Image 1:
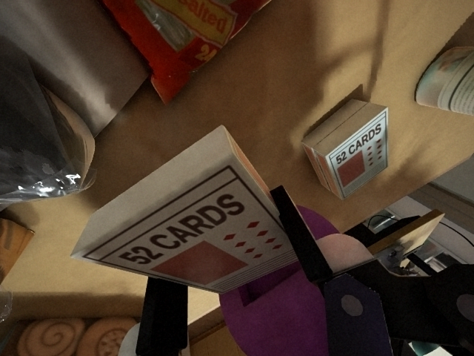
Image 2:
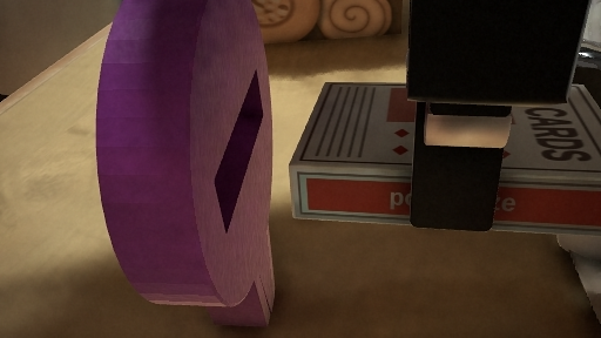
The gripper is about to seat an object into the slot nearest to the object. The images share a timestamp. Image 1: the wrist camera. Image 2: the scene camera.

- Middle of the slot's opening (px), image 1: (273, 268)
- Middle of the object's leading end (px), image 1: (259, 261)
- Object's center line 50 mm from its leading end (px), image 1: (215, 234)
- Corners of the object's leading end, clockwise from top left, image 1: (217, 267), (297, 228), (311, 255), (221, 295)
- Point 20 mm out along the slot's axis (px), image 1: (261, 262)
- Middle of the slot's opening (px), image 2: (243, 142)
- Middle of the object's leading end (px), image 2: (310, 141)
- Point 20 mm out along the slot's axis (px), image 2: (301, 141)
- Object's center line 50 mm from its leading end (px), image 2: (466, 146)
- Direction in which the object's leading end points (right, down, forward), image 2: [-0.98, -0.04, 0.20]
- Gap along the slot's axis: 23 mm
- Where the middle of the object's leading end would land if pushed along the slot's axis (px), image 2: (242, 142)
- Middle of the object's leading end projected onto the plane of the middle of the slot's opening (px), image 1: (273, 268)

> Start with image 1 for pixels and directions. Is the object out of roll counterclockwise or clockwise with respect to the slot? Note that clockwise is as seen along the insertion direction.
Clockwise

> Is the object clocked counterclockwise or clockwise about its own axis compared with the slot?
Clockwise

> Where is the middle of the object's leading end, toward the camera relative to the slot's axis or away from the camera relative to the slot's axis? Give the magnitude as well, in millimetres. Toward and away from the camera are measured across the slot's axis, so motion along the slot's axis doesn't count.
0 mm

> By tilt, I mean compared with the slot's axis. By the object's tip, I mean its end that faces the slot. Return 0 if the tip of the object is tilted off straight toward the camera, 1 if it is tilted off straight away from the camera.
1

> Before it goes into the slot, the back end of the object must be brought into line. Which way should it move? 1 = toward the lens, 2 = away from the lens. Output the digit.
2
